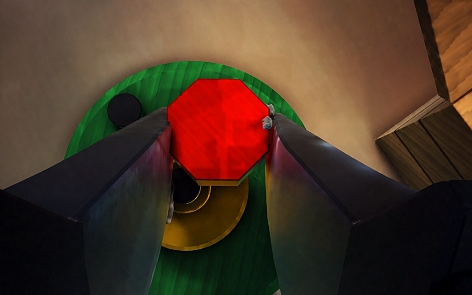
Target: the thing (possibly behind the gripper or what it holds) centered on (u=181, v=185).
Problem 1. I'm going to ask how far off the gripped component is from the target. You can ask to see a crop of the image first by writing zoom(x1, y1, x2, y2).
zoom(80, 0, 310, 230)
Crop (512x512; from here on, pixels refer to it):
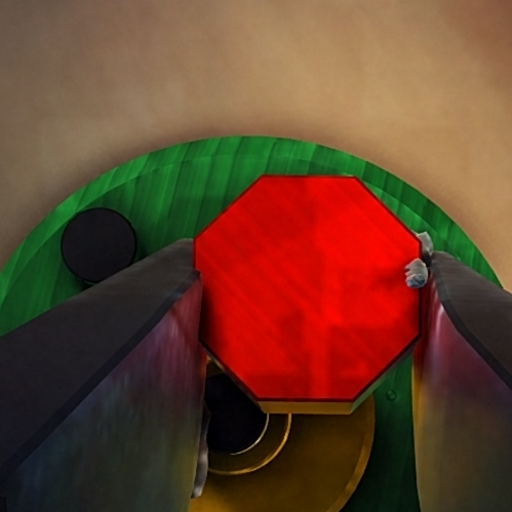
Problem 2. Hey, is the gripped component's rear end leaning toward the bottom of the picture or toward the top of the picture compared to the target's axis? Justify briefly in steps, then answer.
Leading end at [308, 312]
10 mm back along its center line: [307, 295]
If it were straight, that would be at [305, 300]
The difference has a component of 4.3 px toward the top of the picture
At about 10.96 px/mm, that's 4.3 / 10.96 = 0.4 mm
Its rear end leans asin(0.4 / 10) = 2° that way, so its leading end points toward the bottom of the picture
Final answer: up
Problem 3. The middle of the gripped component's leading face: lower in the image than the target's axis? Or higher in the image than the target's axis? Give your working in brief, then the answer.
Leading end at [308, 312], target at [225, 413]
Gap along the axis ≈ 0.6 mm
Pushed straight on, it lands at [308, 313]
Its miss has a component of 100.1 px toward the top of the picture
Scale that way ≈ 10.12 px/mm
Offset = 100.1 / 10.12 = 9.9 mm
Final answer: higher
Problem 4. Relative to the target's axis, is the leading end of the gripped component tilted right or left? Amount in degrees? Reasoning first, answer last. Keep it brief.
Leading end at [308, 312]
10 mm back along its center line: [307, 295]
If it were straight, that would be at [305, 300]
The difference has a component of 1.8 px right
At about 11.05 px/mm, that's 1.8 / 11.05 = 0.2 mm
Its rear end leans asin(0.2 / 10) = 1° that way, so its leading end points left
Final answer: left, 1°
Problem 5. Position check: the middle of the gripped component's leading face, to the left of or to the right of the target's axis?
right
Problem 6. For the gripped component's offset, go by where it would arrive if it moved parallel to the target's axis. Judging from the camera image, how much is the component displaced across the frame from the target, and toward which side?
8.1 mm toward the right
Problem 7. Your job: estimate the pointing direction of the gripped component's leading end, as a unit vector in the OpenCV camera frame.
[-0.02, 0.14, 0.99]
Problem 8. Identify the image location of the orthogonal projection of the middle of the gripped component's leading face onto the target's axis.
[225, 413]
